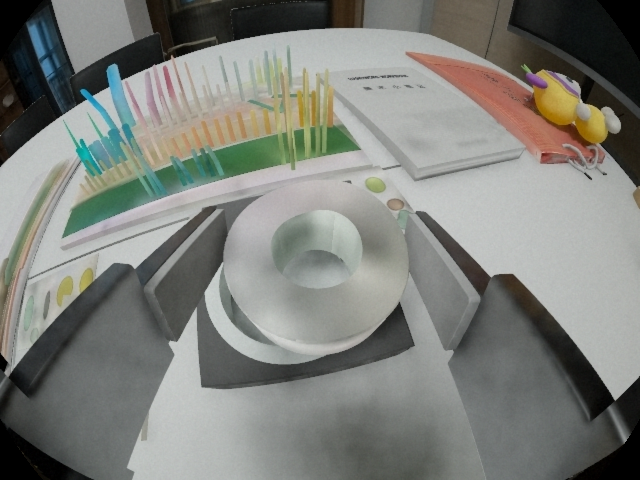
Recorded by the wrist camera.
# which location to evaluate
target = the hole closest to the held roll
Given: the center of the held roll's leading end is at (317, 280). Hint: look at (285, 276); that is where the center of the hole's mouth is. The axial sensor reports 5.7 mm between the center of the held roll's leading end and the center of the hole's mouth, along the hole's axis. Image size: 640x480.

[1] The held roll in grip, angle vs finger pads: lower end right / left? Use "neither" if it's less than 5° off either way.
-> neither
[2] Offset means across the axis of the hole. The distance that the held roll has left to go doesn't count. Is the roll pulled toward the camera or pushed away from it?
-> pulled
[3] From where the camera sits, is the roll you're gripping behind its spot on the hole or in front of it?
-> In front
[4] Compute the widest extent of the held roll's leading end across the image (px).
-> 147 px
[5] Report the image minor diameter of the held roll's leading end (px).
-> 134 px
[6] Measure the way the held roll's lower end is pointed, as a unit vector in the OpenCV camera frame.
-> [-0.01, 0.55, 0.84]
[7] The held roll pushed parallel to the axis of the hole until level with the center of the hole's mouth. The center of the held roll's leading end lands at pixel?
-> (317, 285)
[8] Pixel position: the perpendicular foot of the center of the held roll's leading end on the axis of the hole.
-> (284, 270)
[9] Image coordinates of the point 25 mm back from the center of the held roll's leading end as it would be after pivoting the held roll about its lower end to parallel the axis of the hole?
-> (315, 251)
